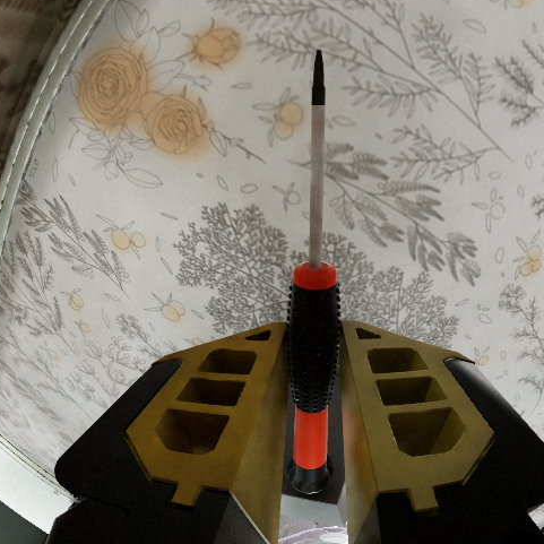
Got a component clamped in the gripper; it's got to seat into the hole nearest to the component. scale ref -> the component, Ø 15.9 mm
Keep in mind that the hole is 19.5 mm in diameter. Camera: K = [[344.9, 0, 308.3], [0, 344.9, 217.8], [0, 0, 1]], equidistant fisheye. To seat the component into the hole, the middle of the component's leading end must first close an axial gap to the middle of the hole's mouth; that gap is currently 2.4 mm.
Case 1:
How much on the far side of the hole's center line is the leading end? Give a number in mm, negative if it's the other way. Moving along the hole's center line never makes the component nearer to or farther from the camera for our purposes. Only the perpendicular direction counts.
-6.2

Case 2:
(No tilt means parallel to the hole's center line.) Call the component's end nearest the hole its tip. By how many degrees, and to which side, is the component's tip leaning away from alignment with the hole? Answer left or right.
11 degrees, left

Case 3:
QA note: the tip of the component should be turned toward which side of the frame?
Right

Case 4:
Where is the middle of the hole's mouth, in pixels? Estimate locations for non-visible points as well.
(309, 468)

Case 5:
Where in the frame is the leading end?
(309, 478)

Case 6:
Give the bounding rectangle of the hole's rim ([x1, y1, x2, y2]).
[286, 450, 333, 488]

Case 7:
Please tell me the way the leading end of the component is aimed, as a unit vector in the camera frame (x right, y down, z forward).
[-0.01, 0.96, 0.28]

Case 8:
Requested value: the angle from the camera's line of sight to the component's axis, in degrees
30

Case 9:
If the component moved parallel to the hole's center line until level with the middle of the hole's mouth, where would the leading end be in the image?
(310, 481)
